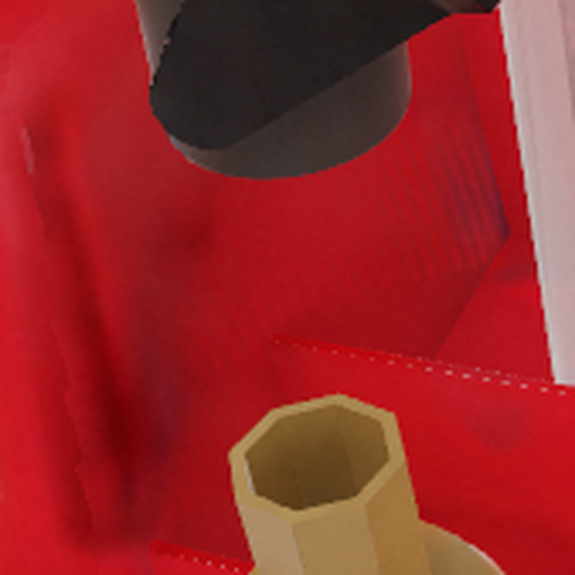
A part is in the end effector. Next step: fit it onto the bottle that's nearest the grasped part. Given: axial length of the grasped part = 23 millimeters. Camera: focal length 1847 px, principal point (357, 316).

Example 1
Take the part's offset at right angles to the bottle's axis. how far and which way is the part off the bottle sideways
5.1 mm right
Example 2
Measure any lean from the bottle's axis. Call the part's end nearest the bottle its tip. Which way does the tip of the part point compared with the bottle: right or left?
Left
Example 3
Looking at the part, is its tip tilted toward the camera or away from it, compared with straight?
away
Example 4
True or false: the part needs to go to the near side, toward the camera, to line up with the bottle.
True
